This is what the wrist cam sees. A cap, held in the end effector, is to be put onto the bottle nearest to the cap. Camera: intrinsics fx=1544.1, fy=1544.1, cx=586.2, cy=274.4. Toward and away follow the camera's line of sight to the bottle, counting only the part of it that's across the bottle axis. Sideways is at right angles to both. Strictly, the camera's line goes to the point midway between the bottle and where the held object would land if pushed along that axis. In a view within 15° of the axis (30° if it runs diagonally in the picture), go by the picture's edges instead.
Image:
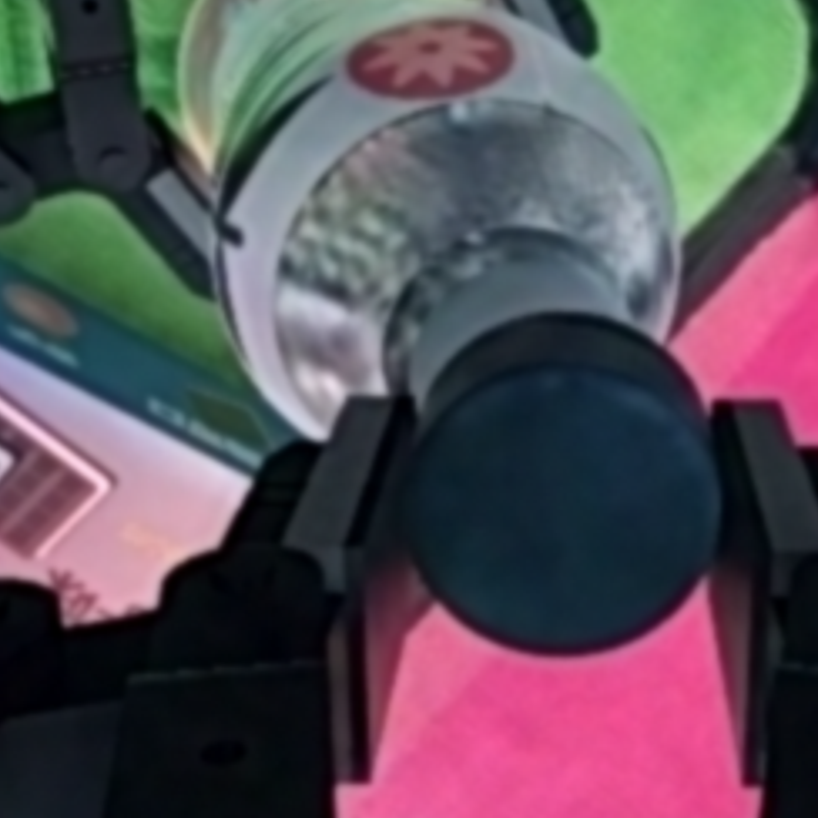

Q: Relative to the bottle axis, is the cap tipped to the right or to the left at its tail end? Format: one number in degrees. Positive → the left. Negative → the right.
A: 12
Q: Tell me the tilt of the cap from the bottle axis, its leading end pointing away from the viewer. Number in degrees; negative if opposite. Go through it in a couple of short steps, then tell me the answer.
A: Leading end at (563, 451)
10 mm back along its center line: (562, 489)
If it were straight, that would be at (589, 493)
The difference has a component of 16.1 px toward the viewer
At about 8.65 px/mm, that's 16.1 / 8.65 = 1.9 mm
Its tail end leans asin(1.9 / 10) = 11° that way, so its leading end points away from the viewer
So: 11
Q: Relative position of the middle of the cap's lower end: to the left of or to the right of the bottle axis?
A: Left
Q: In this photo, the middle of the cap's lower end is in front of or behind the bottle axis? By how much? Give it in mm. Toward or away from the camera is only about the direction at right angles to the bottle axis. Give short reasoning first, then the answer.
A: Leading end at (563, 451), bottle at (554, 420)
Gap along the axis ≈ 4.9 mm
Pushed straight on, it lands at (552, 433)
Its miss has a component of 10.1 px away from the viewer
Scale that way ≈ 8.12 px/mm
Offset = 10.1 / 8.12 = 1.2 mm
So: Behind, 1.2 mm
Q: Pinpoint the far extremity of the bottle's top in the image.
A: (610, 511)
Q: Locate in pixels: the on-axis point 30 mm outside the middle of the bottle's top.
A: (636, 552)
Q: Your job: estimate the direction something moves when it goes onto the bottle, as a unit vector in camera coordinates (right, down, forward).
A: [-0.27, -0.31, 0.91]
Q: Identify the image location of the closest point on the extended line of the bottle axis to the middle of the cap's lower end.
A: (565, 438)
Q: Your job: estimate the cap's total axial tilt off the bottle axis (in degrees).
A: 16°
